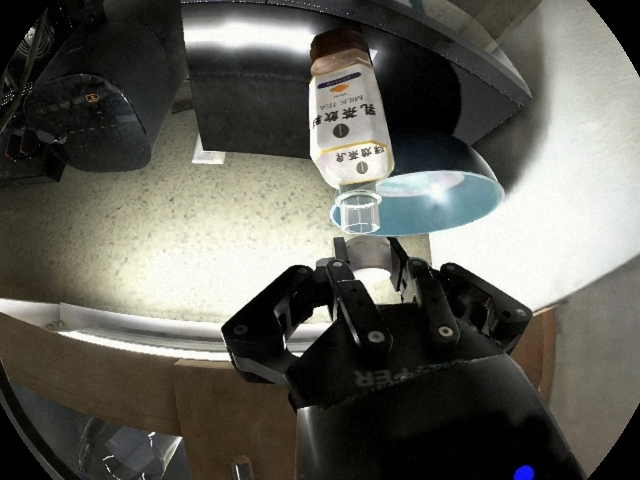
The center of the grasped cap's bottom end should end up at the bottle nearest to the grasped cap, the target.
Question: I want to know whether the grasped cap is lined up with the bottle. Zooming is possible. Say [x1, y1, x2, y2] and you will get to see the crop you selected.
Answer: [310, 210, 410, 310]
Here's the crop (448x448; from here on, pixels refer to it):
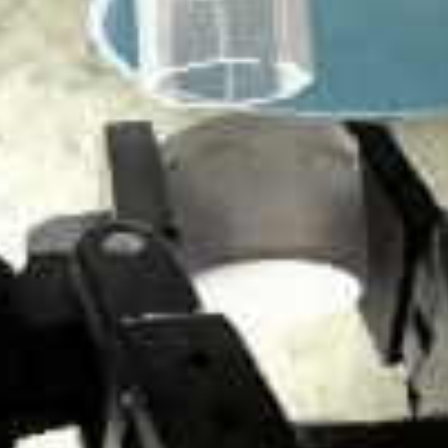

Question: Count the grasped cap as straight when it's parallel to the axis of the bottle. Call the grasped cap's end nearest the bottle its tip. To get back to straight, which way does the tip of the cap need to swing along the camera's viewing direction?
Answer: Toward the camera

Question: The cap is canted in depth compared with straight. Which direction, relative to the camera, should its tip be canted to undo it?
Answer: Toward the camera

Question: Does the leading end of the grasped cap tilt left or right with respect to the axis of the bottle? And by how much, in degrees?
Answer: Left, 1°

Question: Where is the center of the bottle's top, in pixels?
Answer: (227, 85)

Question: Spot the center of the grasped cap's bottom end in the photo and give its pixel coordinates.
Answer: (253, 157)

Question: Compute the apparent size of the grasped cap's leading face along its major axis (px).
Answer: 211 px

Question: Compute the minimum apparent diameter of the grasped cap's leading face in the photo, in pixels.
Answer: 86 px

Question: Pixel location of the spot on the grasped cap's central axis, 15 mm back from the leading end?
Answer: (260, 252)

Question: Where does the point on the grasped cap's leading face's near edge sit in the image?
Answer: (251, 109)

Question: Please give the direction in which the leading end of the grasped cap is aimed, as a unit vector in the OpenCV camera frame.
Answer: [0.01, -0.90, 0.43]

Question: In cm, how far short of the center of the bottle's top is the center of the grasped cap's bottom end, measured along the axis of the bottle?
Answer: 1.15 cm

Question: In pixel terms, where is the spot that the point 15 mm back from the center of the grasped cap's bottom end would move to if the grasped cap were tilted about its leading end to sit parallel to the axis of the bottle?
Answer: (259, 256)

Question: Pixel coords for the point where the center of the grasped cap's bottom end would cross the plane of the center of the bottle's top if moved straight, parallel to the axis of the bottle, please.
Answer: (248, 84)
